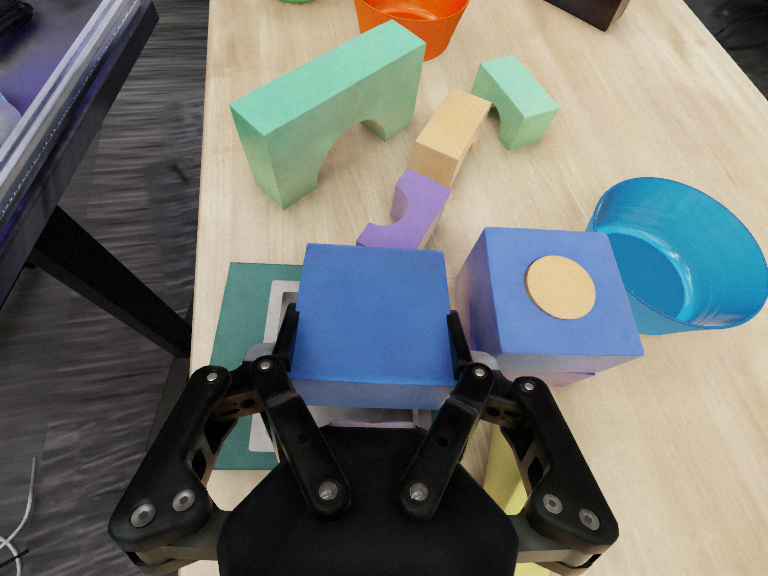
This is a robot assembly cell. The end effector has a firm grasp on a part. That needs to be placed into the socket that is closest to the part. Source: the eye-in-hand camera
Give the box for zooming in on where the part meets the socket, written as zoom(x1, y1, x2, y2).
zoom(160, 150, 510, 500)
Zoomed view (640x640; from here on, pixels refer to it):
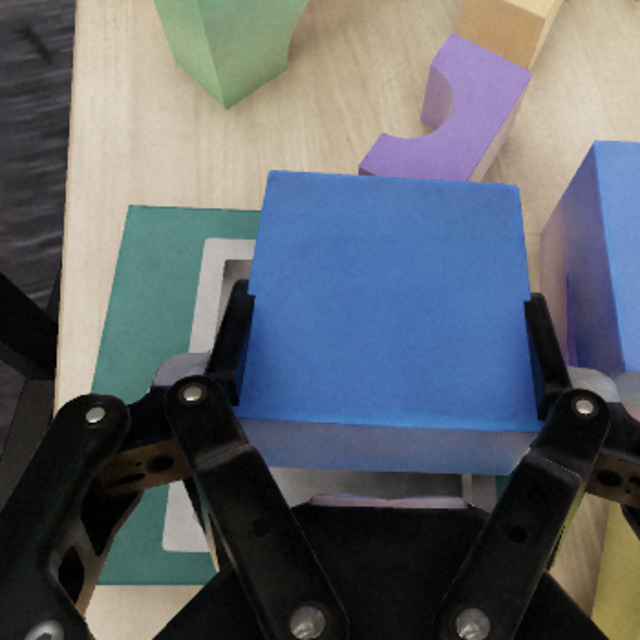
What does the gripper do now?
Tilt the part's upper end 10° toward the camera, pivoting on its lower end. Move the part 12.9 mm left and 9.8 mm toward the camera. Then push it straight in.
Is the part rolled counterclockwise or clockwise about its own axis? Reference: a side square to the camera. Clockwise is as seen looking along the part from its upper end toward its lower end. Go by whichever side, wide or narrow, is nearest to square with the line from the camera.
counterclockwise
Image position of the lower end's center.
[384, 348]
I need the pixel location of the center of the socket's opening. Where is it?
[340, 382]
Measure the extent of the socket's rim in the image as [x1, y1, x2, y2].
[190, 257, 473, 526]
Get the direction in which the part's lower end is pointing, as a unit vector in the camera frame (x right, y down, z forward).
[-0.08, 0.57, 0.82]
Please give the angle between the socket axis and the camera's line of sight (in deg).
15°
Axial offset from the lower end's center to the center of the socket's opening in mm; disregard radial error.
Unclear when looking along the axis: about 3 to 26 mm. A side view would help.
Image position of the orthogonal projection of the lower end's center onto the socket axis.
[340, 377]
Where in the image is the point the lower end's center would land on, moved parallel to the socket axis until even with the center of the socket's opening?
[383, 354]
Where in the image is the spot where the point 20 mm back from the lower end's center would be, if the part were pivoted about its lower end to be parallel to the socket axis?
[388, 327]
